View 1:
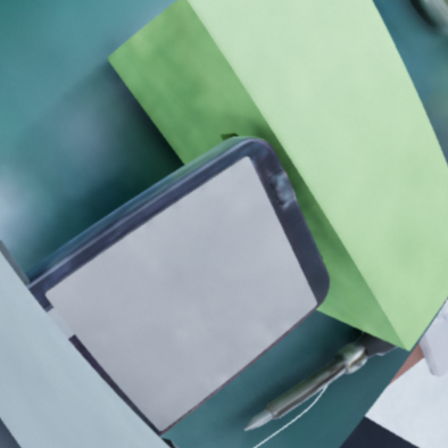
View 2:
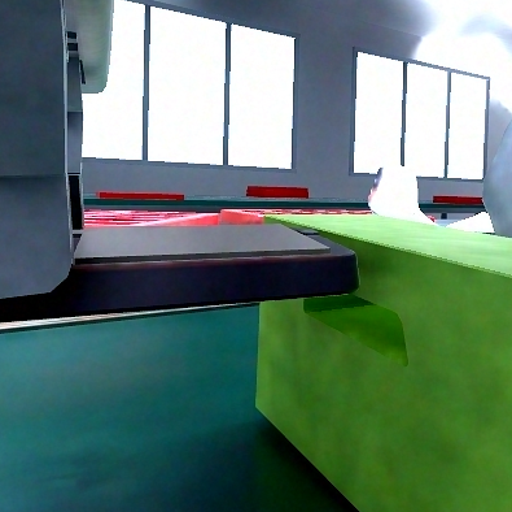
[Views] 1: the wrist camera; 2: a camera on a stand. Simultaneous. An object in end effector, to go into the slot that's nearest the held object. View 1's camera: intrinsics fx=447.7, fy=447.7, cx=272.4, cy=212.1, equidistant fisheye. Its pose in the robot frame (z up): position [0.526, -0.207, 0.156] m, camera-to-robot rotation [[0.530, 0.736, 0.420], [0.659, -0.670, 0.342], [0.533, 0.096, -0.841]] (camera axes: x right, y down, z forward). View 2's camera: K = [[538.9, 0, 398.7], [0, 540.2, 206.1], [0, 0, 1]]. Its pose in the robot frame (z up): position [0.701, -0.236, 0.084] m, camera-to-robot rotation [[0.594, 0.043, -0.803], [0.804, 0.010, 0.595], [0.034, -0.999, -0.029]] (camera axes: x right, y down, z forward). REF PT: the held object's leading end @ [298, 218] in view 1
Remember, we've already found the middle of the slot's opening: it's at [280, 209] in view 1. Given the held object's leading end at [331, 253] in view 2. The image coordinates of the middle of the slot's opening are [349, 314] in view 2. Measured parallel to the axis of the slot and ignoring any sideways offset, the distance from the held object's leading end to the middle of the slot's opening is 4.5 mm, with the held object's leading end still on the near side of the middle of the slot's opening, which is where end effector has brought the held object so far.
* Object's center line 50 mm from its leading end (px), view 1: [129, 345]
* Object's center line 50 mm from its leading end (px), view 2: [117, 263]
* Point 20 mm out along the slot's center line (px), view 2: [278, 324]
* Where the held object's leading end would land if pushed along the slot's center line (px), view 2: [345, 253]
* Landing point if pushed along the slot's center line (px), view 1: [309, 206]

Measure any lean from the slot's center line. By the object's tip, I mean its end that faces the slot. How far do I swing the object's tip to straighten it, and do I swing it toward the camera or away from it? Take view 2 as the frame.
9.1°, away from the camera

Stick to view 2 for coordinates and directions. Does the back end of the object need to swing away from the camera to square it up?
No

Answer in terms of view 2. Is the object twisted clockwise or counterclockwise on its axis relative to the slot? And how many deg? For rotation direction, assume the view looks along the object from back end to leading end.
Clockwise, 1.0°

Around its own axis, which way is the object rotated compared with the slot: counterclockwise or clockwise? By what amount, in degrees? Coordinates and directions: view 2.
Clockwise, 1.0°

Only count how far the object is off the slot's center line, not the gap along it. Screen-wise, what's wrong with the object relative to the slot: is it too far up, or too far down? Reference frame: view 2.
It's too far up on the screen.

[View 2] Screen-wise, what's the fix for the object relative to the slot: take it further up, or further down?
Take it further down on the screen.

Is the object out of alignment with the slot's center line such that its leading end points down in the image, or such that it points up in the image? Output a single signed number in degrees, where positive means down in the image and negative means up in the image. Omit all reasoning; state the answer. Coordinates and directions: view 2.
+0.9
